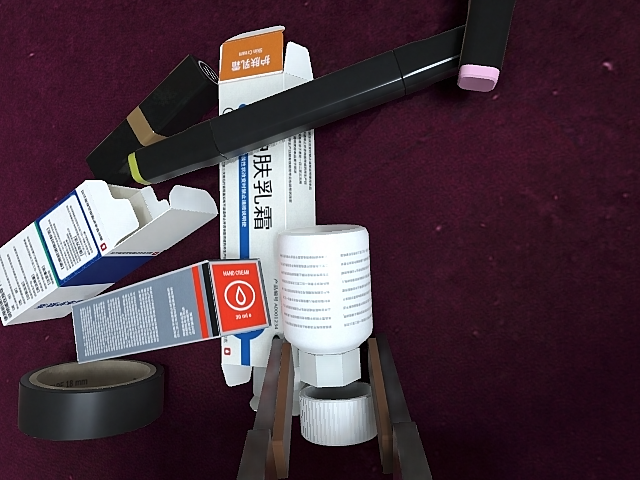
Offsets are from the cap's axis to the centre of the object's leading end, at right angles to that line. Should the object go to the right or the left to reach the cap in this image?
The right

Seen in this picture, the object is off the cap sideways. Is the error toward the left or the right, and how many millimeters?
Toward the left, 2.5 mm

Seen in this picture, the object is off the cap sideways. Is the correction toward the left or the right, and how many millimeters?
Toward the right, 2.5 mm

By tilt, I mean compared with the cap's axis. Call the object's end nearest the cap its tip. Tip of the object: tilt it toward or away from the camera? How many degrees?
Toward, 9.2°

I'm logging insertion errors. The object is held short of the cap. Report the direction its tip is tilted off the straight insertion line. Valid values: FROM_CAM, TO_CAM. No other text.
FROM_CAM

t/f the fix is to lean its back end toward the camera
false
